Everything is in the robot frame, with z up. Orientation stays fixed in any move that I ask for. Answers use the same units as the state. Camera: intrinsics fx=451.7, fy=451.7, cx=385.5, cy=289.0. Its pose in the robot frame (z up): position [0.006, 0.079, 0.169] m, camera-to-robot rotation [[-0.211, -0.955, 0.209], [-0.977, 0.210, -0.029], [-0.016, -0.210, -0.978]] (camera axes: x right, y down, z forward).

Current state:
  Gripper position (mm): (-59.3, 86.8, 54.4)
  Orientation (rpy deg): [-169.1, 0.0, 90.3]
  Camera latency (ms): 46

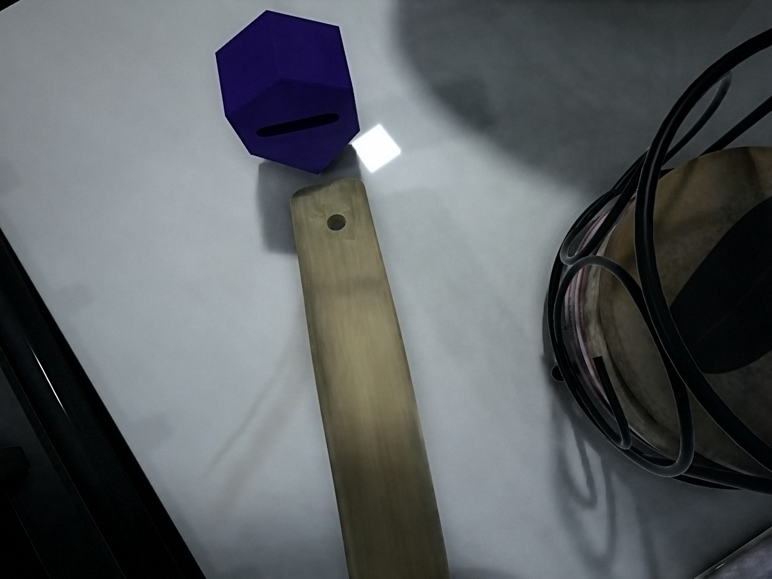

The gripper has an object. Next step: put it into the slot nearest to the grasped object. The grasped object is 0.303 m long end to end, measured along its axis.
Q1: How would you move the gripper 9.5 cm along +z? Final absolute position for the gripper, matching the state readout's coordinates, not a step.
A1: (-59.3, 86.8, 149.4)
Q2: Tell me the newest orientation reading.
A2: [-169.1, 0.0, 90.3]
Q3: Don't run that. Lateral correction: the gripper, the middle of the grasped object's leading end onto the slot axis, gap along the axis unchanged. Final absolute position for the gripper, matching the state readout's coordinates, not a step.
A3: (-59.3, 91.0, 68.6)
